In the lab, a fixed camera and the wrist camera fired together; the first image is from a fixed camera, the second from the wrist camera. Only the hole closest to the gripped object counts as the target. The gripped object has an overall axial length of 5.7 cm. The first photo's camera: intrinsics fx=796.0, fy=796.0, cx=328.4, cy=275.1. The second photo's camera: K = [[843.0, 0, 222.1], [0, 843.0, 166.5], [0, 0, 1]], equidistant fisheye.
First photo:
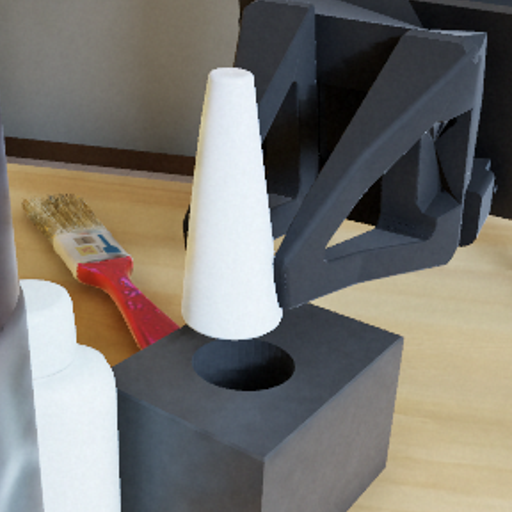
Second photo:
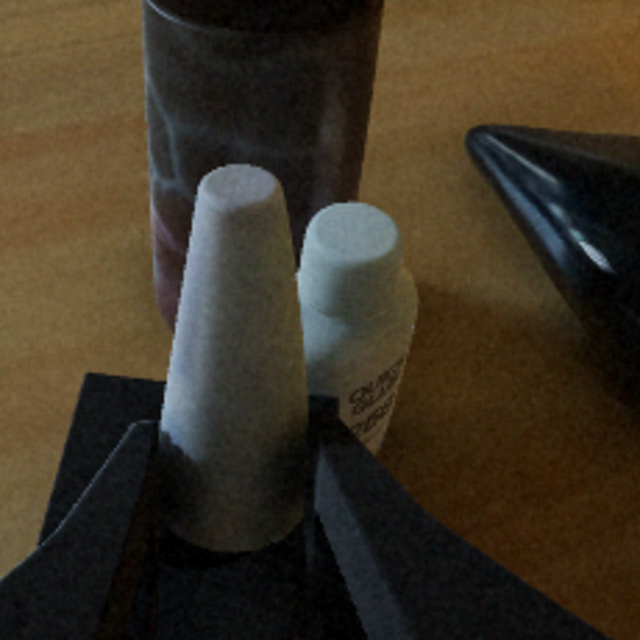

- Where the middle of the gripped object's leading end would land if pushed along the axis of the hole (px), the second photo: (228, 523)
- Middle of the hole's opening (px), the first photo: (243, 362)
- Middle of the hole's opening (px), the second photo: (196, 507)
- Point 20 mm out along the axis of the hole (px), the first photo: (246, 285)
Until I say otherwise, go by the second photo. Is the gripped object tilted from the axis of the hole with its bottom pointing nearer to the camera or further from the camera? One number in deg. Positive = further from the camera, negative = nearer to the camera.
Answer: -4
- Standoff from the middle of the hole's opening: 1.0 cm
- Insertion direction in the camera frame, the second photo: [-0.02, 0.79, 0.61]
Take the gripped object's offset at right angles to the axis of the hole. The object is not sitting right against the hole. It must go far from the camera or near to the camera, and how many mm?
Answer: Far from the camera, by 3 mm.
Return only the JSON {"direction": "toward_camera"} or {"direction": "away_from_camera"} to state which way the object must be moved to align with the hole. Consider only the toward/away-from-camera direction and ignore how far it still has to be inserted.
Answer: {"direction": "away_from_camera"}
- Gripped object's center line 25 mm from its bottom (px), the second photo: (234, 384)
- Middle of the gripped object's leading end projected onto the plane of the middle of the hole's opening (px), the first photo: (230, 351)
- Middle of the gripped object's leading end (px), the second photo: (230, 493)
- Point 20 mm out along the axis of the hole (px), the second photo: (195, 439)
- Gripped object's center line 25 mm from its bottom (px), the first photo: (231, 217)
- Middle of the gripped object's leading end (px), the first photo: (232, 314)
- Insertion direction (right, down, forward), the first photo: [-0.08, 0.90, 0.43]
